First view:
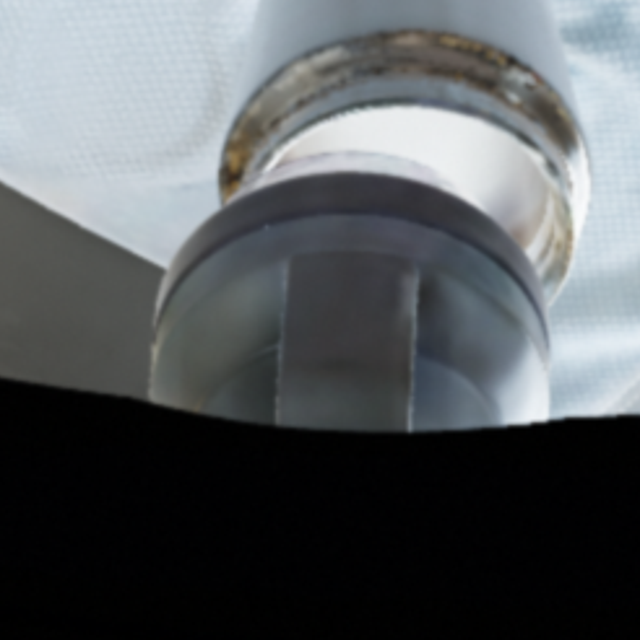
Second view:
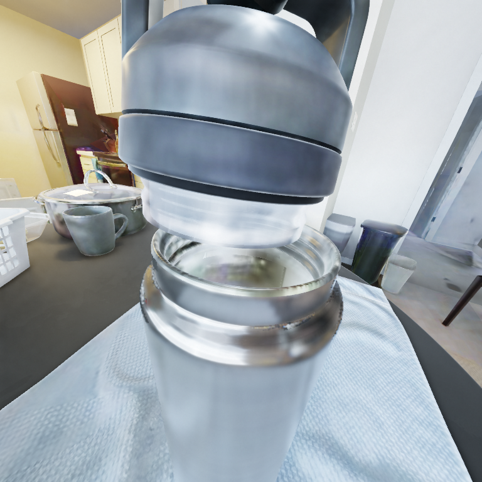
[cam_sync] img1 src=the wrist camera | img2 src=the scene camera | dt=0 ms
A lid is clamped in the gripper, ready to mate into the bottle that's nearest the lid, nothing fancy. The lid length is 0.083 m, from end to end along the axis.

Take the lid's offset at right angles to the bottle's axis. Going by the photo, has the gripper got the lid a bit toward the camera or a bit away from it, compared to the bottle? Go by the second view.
A bit away from the camera, 9 mm.

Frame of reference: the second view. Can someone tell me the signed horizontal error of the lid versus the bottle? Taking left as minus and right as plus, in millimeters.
-9 mm

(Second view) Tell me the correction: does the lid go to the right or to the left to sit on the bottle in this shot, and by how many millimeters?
To the right, 9 millimeters

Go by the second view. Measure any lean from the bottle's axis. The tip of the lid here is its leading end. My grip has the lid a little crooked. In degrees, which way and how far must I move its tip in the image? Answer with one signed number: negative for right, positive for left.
-5°

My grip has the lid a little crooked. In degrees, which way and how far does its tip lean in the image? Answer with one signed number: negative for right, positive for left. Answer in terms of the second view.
5°

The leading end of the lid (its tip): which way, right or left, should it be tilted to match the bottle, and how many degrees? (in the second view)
Right, 5°
